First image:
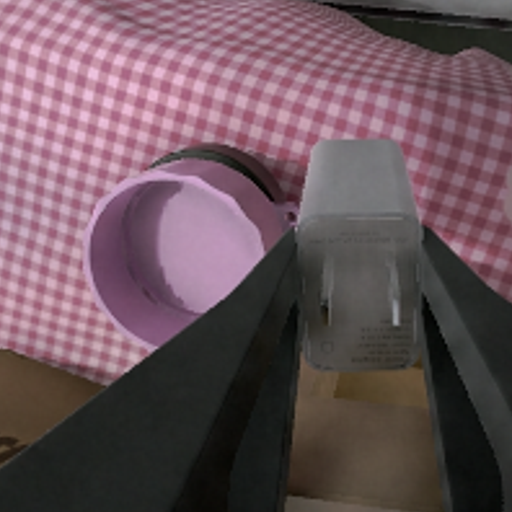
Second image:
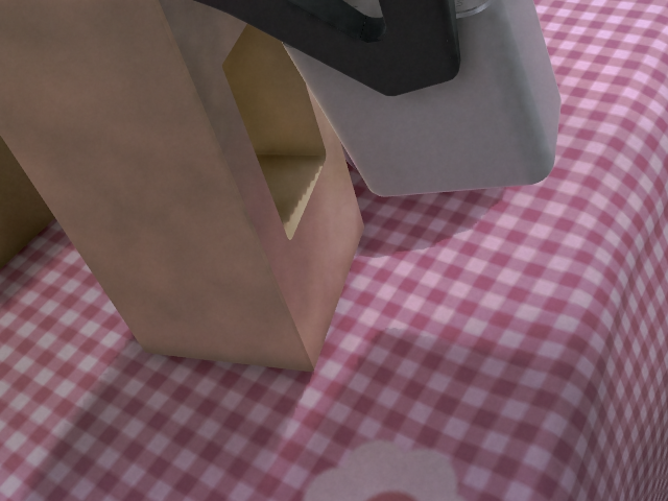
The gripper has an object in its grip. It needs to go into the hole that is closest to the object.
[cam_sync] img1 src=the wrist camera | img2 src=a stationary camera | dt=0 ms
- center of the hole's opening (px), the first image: [380, 342]
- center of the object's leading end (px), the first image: [359, 307]
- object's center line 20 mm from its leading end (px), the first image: [358, 242]
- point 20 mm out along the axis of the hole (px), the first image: [380, 274]
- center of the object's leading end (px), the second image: [339, 86]
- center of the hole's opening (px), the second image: [282, 117]
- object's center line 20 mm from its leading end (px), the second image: [430, 72]
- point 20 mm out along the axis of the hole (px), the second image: [372, 117]
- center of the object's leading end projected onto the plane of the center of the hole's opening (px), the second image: [285, 87]
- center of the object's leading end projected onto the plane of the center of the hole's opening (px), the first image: [359, 348]

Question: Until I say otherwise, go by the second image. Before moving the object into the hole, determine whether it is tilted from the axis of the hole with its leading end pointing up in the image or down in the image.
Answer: down

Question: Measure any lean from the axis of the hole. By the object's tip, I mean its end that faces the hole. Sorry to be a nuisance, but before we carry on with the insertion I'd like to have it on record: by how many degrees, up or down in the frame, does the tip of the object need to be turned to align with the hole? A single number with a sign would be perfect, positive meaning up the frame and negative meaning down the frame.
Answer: +7.0°

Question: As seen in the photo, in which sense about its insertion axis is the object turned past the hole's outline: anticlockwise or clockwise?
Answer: anticlockwise

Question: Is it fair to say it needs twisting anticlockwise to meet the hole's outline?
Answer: No

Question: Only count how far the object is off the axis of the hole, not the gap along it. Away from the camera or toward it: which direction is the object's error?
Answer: Away from the camera.

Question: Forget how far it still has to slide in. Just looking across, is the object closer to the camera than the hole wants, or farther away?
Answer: farther away

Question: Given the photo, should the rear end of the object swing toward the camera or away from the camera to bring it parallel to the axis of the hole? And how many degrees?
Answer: 5.9 deg away

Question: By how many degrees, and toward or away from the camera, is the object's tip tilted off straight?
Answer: 5.9 degrees, away from the camera.

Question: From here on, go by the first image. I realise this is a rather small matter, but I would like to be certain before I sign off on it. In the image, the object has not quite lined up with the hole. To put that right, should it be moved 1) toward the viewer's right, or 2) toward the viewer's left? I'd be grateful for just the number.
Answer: 1

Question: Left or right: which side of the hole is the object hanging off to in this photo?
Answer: left
